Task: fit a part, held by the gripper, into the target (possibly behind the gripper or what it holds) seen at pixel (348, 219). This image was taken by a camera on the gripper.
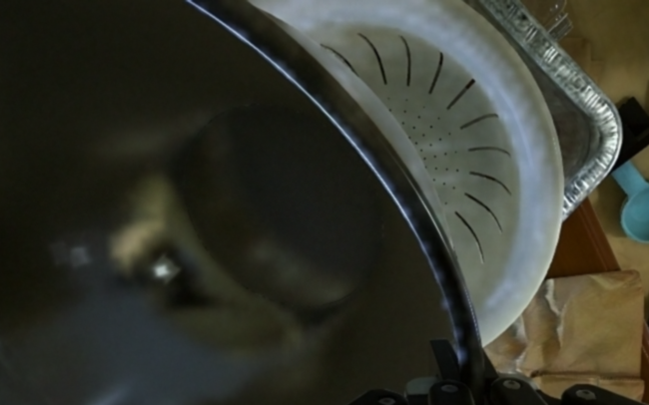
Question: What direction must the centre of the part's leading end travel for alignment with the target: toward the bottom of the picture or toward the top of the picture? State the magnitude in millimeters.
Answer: 8.8 mm down
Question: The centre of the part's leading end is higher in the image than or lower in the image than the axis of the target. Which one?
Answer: higher
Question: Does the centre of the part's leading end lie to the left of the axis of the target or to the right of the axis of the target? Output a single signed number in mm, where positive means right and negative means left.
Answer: -33.7
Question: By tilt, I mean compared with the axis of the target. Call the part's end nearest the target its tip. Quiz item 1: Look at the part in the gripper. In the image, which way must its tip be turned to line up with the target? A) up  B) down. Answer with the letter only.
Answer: B
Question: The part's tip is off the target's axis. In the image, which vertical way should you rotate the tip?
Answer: Down
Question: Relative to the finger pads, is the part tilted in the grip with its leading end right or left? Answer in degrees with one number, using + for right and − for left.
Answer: 15
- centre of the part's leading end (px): x=280, y=218
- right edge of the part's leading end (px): x=386, y=227
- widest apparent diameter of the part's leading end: 231 px
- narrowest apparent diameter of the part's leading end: 181 px
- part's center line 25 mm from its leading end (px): x=262, y=235
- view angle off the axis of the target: 26°
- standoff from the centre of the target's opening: 31.0 mm
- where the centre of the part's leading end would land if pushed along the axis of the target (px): x=300, y=202
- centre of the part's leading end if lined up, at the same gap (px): x=333, y=236
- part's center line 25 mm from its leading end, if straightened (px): x=261, y=232
